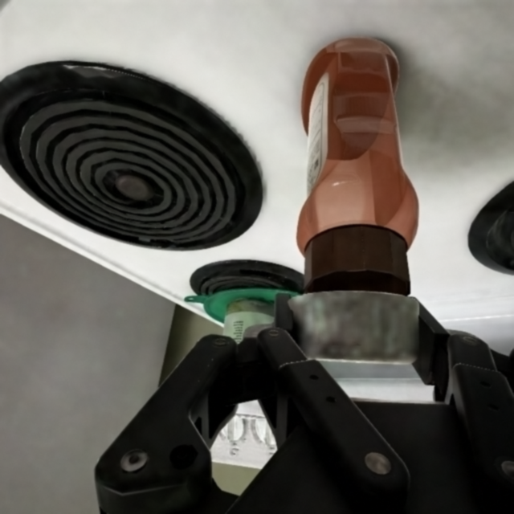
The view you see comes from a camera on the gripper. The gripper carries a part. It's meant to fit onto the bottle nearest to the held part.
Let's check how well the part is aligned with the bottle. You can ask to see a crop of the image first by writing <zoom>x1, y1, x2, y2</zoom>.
<zoom>230, 190, 470, 430</zoom>
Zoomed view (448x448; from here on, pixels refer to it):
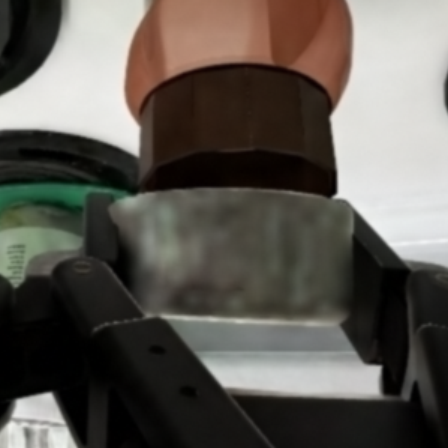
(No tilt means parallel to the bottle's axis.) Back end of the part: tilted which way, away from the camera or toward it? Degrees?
Away from the camera, 12°
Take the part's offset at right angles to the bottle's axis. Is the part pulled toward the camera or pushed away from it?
pulled
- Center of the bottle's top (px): [235, 189]
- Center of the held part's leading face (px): [224, 211]
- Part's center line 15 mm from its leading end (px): [226, 277]
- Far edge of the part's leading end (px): [226, 229]
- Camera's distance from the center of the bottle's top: 16.7 cm
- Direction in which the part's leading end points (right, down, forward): [0.05, -0.95, 0.30]
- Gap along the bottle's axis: 8.9 mm
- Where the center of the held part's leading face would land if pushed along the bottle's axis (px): [223, 176]
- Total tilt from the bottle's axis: 12°
